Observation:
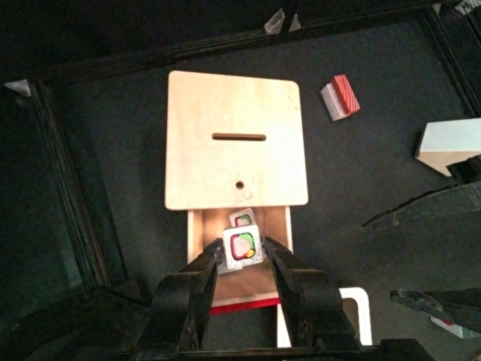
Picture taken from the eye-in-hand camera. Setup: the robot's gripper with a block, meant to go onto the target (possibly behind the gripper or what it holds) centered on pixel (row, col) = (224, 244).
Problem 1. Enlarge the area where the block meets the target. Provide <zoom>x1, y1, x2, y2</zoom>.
<zoom>180, 180, 280, 280</zoom>
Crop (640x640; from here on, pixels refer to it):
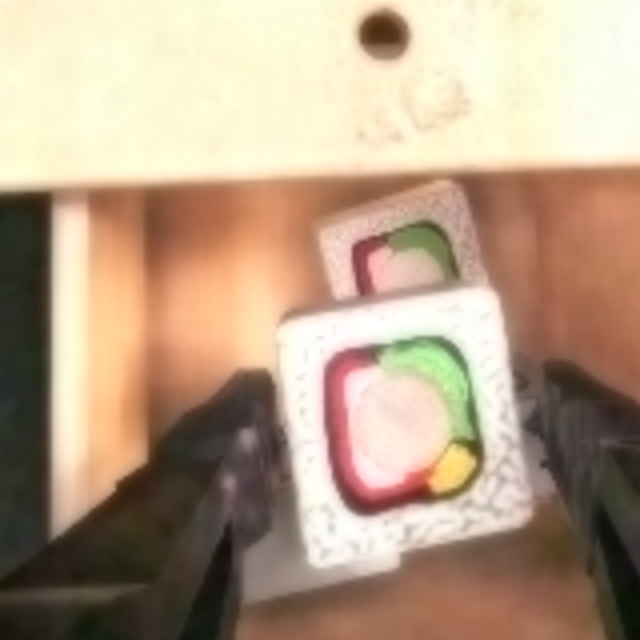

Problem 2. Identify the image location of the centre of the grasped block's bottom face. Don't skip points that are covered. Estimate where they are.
(393, 397)

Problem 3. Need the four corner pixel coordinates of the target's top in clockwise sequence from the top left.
(315, 231), (461, 183), (506, 332), (359, 384)

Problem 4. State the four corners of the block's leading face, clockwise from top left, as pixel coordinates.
(277, 309), (475, 275), (512, 489), (305, 529)

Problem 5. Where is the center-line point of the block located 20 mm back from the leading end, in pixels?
(402, 418)

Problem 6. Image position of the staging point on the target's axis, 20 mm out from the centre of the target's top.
(427, 297)

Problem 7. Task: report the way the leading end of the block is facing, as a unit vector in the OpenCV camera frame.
[-0.07, 0.24, 0.97]

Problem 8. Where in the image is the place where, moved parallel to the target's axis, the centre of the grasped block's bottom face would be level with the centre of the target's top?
(362, 338)

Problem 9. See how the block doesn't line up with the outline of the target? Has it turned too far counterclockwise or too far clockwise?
clockwise

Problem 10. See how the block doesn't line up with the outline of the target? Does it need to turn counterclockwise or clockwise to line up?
counterclockwise

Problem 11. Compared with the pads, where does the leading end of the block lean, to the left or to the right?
Left

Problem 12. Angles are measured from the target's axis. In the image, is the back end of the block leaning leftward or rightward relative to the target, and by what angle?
Leftward, 4.1°

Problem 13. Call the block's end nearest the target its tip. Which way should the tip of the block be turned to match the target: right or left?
Left

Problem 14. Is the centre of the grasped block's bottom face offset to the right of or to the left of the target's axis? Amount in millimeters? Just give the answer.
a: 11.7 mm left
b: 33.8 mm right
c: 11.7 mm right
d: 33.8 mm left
a

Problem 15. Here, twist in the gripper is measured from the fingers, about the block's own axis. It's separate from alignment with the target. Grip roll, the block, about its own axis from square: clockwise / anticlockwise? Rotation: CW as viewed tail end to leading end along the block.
Anticlockwise

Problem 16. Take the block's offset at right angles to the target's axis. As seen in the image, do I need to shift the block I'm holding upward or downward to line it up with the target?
upward

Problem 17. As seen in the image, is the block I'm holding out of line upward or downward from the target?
downward

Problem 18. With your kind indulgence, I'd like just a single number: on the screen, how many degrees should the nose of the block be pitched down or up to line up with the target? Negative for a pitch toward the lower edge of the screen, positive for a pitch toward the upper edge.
+6.6°

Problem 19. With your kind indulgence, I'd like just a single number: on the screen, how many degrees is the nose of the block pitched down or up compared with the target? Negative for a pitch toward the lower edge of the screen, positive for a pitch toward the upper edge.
-6.6°
